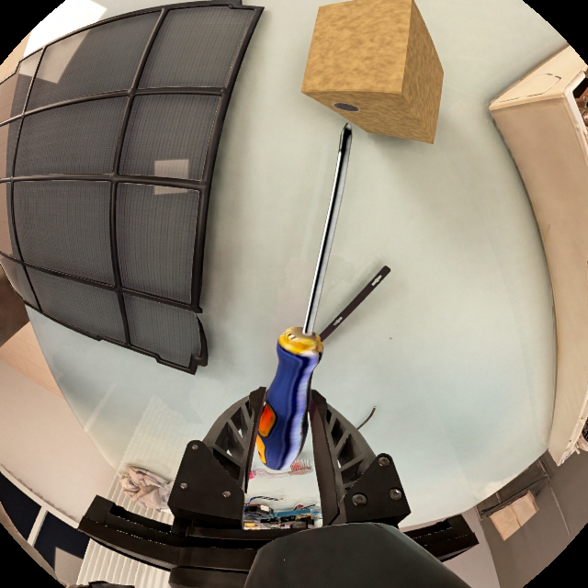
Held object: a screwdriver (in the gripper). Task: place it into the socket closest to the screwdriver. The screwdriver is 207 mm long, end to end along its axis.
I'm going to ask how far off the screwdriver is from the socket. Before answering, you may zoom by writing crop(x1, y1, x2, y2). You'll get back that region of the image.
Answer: crop(300, 100, 400, 200)
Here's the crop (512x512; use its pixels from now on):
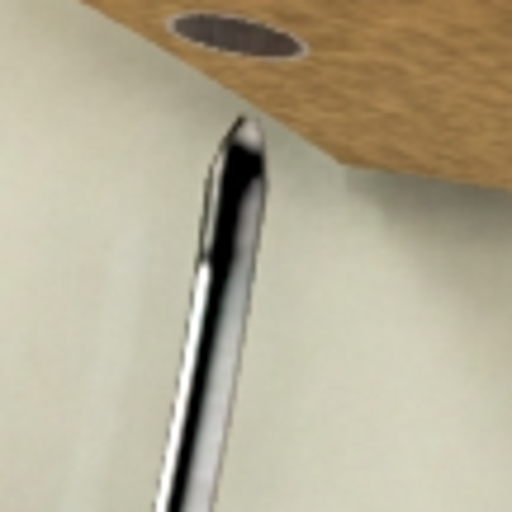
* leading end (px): x=248, y=117
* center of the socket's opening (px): x=237, y=36
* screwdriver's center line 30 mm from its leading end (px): x=186, y=454
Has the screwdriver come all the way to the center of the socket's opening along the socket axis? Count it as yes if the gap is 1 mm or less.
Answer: no
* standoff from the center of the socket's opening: 7.2 mm
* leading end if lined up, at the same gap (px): x=222, y=113
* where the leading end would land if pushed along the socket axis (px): x=263, y=40
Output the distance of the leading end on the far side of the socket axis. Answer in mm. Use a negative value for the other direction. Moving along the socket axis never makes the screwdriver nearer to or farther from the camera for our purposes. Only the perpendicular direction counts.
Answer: -0.3
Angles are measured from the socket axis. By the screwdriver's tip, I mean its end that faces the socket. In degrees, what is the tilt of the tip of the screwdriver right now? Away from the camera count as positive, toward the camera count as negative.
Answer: +7°
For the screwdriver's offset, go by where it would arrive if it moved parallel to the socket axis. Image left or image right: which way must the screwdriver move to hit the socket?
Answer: Image left
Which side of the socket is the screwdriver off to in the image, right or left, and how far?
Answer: Right, 2.1 mm
